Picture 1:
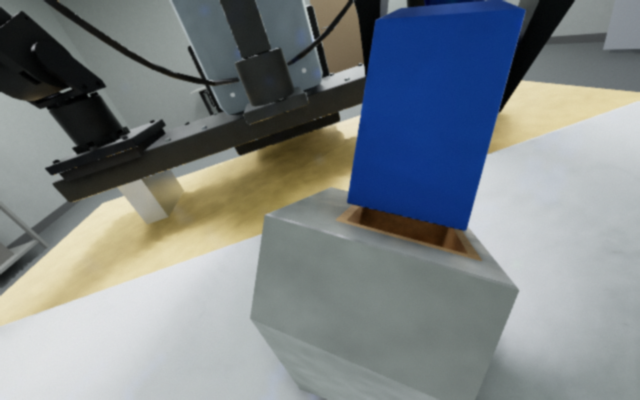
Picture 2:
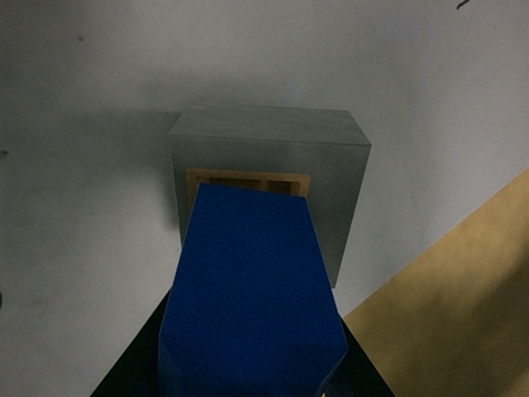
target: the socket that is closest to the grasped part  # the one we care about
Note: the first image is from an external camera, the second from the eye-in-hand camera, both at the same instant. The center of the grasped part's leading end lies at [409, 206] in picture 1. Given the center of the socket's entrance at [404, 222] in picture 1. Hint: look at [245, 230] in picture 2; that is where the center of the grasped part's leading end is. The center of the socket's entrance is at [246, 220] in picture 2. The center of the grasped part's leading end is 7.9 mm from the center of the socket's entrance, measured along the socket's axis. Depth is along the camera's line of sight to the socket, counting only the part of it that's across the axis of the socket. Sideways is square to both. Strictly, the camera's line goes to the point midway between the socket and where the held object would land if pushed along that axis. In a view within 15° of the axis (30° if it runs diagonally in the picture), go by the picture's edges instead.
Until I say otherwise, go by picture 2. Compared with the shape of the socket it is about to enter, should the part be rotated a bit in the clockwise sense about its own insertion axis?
No

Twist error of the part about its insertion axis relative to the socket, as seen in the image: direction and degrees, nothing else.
clockwise 8°

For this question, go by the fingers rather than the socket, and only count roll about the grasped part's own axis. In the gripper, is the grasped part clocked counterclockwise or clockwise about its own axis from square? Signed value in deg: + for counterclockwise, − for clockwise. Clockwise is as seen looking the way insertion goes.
-9

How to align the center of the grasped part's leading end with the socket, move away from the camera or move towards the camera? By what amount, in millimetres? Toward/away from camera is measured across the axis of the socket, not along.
0.1 mm away
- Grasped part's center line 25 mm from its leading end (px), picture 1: [420, 152]
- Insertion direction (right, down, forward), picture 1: [-0.18, 0.96, 0.23]
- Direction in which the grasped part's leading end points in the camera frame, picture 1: [-0.13, 0.97, 0.22]
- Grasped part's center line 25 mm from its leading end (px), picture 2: [245, 270]
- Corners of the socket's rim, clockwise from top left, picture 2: [194, 176], [300, 181], [290, 257], [200, 253]
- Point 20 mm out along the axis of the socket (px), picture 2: [244, 248]
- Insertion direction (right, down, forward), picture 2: [0.01, -0.54, 0.84]
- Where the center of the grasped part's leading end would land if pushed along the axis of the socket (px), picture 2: [246, 220]
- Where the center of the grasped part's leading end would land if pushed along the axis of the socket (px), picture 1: [404, 222]

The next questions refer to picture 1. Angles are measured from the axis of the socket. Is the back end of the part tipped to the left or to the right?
left

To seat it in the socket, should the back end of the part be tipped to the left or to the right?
right
